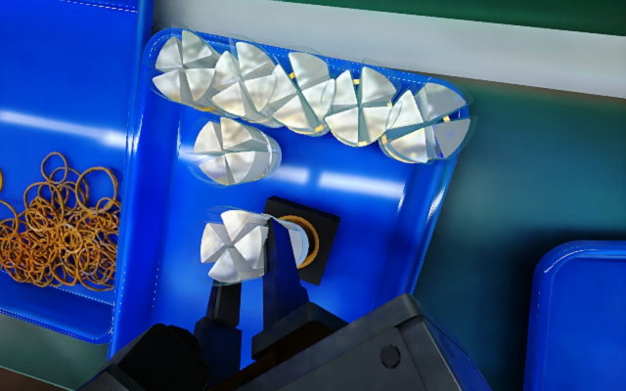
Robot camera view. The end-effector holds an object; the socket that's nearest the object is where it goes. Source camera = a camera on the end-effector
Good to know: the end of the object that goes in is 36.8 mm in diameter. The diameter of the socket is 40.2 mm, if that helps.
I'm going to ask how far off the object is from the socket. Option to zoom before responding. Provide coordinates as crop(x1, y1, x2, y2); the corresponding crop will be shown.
crop(160, 150, 360, 350)
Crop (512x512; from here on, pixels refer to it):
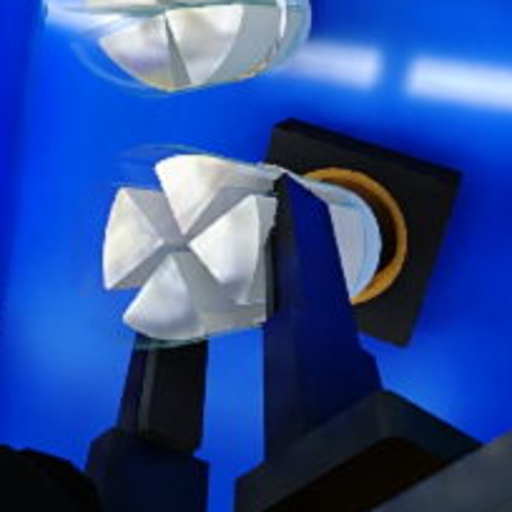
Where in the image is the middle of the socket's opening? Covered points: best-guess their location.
(336, 237)
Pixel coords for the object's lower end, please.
(329, 245)
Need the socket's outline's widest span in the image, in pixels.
123 px
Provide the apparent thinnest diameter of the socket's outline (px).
115 px
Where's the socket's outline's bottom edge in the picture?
(337, 296)
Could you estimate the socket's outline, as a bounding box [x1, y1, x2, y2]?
[277, 177, 397, 295]
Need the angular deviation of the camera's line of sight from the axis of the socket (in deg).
22°
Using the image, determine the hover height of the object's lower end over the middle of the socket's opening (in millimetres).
8 mm
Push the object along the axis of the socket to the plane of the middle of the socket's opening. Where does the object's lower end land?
(335, 237)
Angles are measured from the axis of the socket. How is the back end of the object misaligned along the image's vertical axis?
Tilted up
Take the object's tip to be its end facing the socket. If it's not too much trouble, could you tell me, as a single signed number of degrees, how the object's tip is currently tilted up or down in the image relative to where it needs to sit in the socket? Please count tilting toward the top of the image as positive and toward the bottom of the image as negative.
-18°
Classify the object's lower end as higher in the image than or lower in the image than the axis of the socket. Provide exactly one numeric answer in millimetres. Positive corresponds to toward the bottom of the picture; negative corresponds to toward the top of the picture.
0
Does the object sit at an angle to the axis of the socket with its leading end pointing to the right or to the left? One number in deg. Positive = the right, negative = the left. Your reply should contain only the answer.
+16
